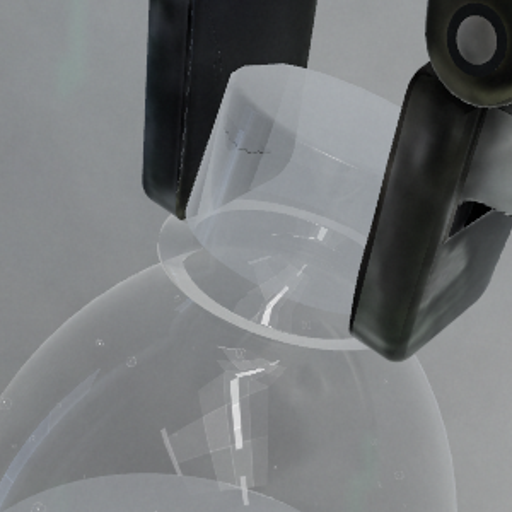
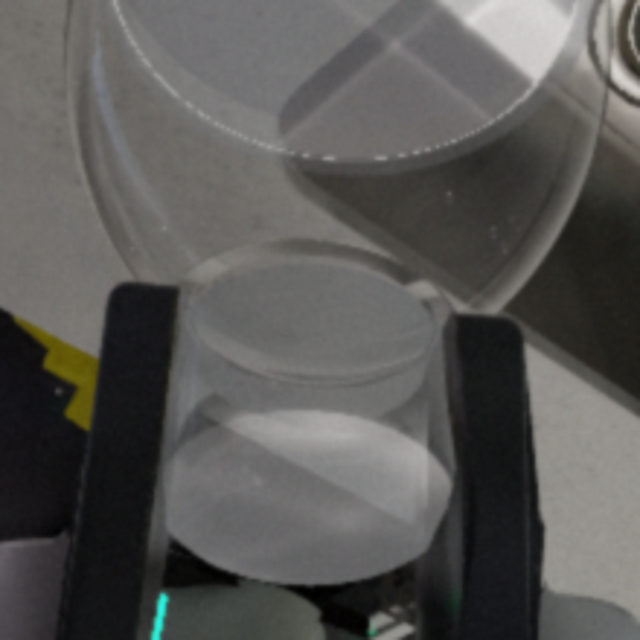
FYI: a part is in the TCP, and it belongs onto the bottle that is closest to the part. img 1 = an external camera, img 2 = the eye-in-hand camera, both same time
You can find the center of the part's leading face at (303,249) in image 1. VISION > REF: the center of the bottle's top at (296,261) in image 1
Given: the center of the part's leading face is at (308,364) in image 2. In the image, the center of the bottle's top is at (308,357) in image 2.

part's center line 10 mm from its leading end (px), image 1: (331,178)
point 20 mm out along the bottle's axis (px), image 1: (339,112)
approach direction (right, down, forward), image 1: [-0.34, 0.79, 0.51]
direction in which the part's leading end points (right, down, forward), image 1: [-0.42, 0.79, 0.45]
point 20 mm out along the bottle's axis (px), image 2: (292,522)
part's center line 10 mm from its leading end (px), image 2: (306,440)
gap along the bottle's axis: 1.6 mm
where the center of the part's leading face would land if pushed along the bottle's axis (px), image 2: (310,352)
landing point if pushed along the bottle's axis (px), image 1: (300,260)
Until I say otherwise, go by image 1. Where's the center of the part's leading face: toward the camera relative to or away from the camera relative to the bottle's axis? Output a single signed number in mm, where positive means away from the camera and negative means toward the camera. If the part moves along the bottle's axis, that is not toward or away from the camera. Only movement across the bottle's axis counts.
0.6
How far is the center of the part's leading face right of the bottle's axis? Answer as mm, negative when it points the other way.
0.4
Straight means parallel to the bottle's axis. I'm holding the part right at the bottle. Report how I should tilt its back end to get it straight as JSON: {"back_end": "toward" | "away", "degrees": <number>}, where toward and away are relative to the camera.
{"back_end": "toward", "degrees": 3}
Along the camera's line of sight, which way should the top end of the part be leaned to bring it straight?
Toward the camera
